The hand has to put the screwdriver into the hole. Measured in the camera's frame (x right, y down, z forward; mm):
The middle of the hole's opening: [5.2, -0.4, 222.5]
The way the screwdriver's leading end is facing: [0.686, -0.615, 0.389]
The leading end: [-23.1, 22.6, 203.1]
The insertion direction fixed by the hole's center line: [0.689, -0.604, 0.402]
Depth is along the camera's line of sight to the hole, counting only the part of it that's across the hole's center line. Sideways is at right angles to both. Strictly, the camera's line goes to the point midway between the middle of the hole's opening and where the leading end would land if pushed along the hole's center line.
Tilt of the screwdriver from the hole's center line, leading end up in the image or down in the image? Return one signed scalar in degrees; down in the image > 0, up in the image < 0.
-1
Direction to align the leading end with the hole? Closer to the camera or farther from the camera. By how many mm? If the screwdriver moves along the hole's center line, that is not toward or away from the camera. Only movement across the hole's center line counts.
Farther, 3.1 mm
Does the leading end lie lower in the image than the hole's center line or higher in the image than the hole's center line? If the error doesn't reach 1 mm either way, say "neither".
Higher
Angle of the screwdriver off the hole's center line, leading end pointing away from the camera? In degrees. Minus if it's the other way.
-1
